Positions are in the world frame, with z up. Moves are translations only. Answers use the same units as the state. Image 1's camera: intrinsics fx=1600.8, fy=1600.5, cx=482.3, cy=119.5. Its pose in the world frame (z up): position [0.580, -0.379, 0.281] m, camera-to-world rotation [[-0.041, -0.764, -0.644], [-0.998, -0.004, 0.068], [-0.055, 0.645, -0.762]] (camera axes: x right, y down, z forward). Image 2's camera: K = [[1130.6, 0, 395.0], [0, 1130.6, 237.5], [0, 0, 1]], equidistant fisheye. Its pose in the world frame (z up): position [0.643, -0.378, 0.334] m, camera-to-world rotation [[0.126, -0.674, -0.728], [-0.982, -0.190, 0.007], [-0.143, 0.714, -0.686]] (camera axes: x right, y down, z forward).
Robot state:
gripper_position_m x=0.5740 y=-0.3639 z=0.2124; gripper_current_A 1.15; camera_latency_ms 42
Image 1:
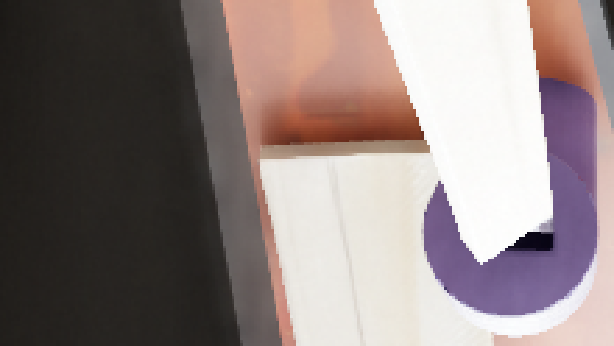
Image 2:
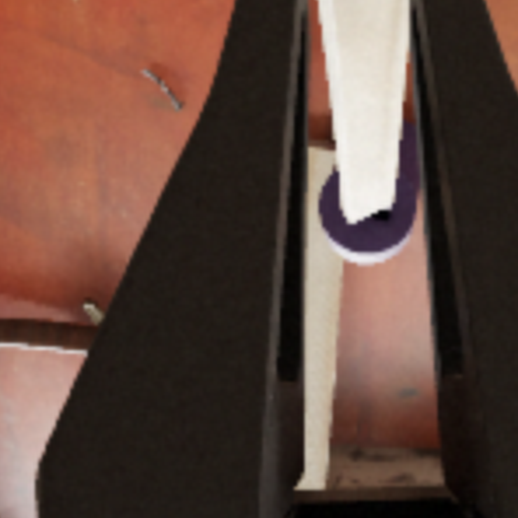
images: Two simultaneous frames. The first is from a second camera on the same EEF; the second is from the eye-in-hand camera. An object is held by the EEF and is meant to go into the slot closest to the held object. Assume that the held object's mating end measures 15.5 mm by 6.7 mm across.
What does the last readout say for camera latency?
42 ms
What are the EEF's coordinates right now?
x=0.5740 y=-0.3639 z=0.2124
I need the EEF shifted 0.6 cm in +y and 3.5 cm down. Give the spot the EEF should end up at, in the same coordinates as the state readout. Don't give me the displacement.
x=0.5740 y=-0.3579 z=0.1774
